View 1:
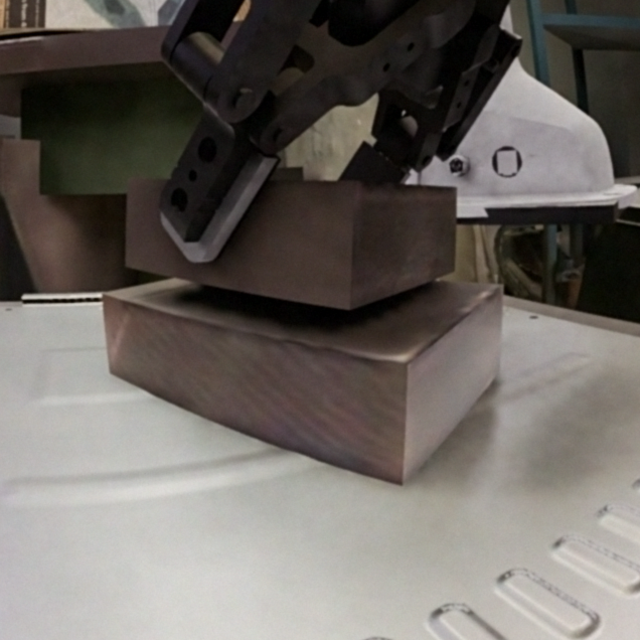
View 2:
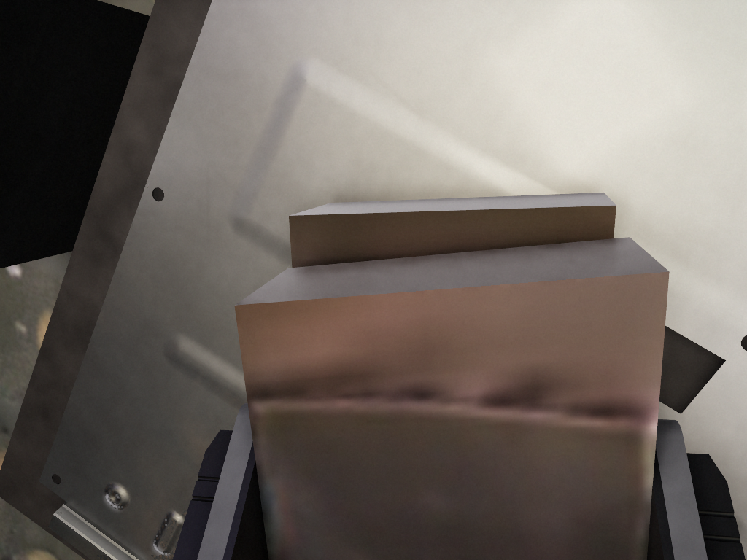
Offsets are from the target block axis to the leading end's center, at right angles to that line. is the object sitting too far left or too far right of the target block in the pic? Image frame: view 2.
too far right
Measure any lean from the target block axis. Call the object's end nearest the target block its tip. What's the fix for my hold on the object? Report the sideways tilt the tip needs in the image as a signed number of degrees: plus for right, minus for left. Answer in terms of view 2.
5°
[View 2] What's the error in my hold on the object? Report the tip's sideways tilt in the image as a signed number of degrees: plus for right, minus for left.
-5°
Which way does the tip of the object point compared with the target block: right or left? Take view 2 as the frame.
Left
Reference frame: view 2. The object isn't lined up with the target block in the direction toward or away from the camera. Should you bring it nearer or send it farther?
Farther
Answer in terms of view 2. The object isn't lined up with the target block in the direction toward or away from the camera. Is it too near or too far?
Too near
